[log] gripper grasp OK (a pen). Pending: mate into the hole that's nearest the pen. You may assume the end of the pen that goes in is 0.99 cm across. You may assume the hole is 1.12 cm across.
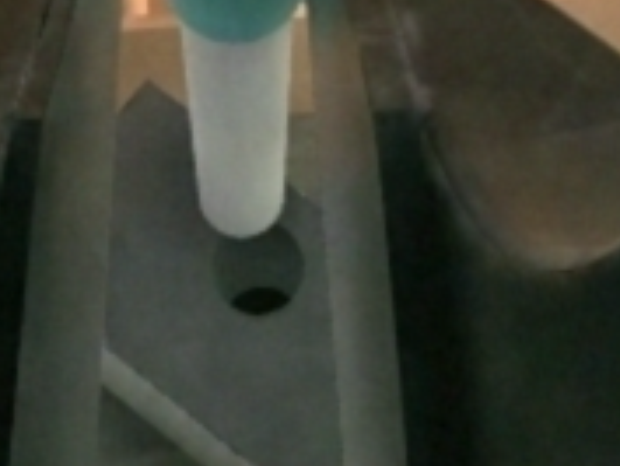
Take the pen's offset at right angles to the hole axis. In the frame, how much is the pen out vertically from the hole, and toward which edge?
7.7 mm, toward the top edge

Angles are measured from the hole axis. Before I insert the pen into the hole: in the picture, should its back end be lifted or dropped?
Lifted

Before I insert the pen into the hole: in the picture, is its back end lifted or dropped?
Dropped

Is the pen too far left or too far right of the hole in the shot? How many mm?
Left, 1.9 mm

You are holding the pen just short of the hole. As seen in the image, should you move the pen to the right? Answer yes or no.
Yes

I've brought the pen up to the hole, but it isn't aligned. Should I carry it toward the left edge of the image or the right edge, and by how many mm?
The right edge, 1.9 mm
